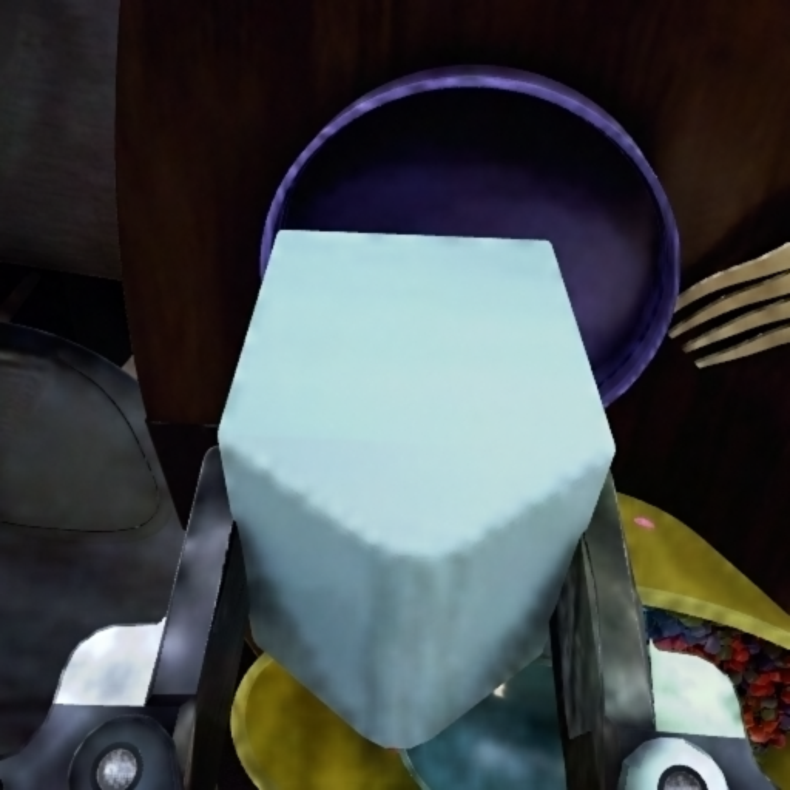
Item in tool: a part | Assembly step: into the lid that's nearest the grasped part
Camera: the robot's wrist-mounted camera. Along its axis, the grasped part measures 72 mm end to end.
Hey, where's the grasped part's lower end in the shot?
x=407, y=343

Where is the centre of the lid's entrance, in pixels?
x=460, y=298

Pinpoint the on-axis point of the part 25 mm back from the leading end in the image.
x=405, y=426

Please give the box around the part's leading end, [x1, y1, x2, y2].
[276, 224, 551, 437]

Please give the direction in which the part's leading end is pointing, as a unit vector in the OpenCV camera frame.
[0.02, -0.66, 0.75]

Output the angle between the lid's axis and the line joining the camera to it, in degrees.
30

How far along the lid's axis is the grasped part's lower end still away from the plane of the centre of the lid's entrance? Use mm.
19 mm

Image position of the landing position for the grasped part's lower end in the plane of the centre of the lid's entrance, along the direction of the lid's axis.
x=416, y=298

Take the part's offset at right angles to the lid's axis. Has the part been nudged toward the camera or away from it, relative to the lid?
Away from it

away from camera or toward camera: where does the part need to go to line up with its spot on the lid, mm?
toward camera, 2 mm

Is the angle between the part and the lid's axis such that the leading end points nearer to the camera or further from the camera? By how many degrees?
3° nearer

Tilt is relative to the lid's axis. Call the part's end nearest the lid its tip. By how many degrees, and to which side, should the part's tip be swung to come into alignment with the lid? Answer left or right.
7 degrees, right

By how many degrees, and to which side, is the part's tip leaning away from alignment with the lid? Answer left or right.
7 degrees, left

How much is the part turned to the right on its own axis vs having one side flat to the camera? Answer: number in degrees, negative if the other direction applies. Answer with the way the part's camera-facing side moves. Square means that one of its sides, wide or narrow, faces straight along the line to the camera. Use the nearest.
2
